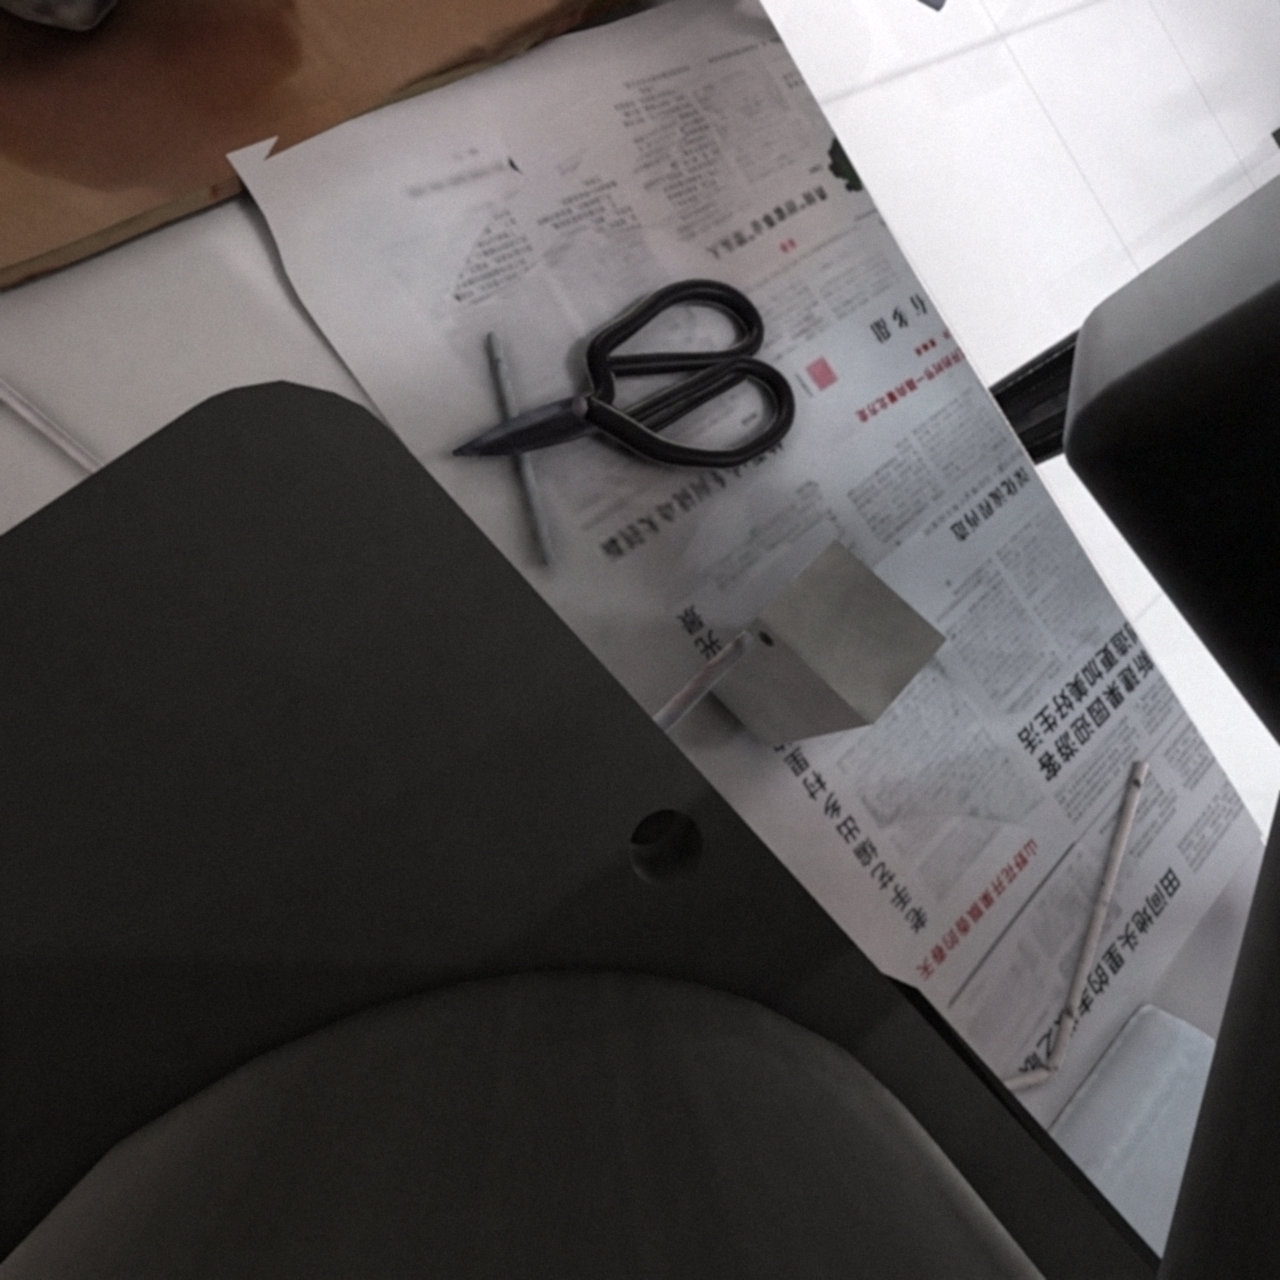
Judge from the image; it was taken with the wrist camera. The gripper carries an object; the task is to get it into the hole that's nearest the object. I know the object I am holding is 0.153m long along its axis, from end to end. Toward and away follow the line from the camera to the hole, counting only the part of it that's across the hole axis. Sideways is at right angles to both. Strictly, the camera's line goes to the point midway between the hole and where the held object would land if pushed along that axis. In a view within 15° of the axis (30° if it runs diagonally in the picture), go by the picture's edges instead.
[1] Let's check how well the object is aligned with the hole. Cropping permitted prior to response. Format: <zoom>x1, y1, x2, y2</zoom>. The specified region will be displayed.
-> <zoom>660, 560, 810, 710</zoom>
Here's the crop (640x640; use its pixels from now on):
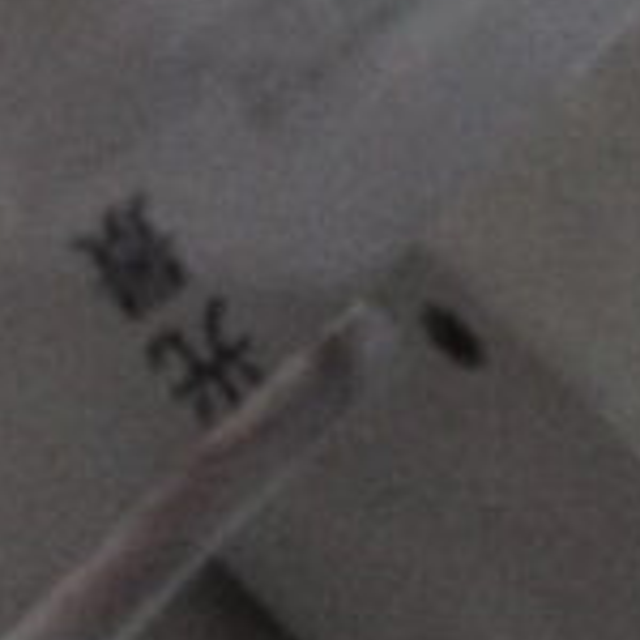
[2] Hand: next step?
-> Swing the object's rear end 6° toward the camera, pivoting on its leading end. Shift the object 3 mm down in the image and 6 mm away from the camera. Then push it straight in.
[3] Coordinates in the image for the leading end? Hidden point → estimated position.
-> (384, 329)
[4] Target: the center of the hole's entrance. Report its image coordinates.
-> (451, 336)
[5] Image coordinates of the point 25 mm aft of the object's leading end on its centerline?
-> (108, 600)
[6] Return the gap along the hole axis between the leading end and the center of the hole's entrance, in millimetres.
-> 6 mm
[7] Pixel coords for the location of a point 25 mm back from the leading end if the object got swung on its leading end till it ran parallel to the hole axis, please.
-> (112, 593)
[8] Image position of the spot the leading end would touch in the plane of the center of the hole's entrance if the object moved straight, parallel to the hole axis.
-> (442, 272)
